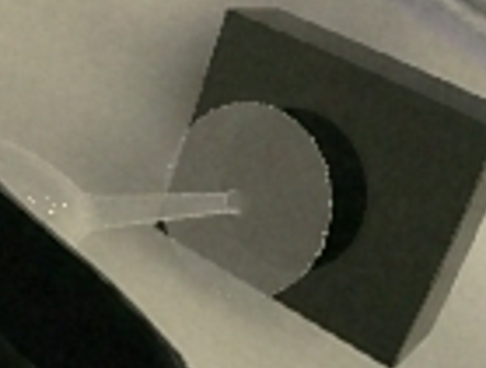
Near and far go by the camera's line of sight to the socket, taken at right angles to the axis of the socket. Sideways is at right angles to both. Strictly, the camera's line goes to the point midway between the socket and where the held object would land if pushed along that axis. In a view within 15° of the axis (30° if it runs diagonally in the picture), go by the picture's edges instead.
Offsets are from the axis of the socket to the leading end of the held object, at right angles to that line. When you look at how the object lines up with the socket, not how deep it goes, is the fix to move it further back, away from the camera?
Yes

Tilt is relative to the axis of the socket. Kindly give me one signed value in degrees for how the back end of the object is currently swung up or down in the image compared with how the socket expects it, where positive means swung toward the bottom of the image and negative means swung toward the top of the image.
-7.4°

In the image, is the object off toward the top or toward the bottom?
Top

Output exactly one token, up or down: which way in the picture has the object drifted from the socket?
up
